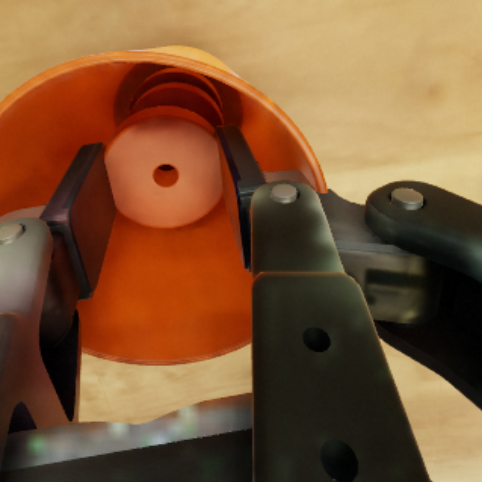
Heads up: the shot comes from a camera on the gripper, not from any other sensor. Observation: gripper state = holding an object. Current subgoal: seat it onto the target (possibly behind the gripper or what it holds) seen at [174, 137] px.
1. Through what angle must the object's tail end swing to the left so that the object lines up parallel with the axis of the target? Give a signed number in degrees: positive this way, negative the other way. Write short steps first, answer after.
Leading end at (166, 160)
10 mm back along its center line: (165, 176)
If it were straight, that would be at (162, 175)
The difference has a component of 3.4 px to the right
At about 3.48 px/mm, that's 3.4 / 3.48 = 1.0 mm
Its tail end leans asin(1.0 / 10) = 6° that way, so its leading end points to the left
Answer: 6
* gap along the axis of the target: 20.4 mm
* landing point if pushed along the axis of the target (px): (172, 136)
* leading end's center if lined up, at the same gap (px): (168, 161)
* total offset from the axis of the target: 0.7 mm
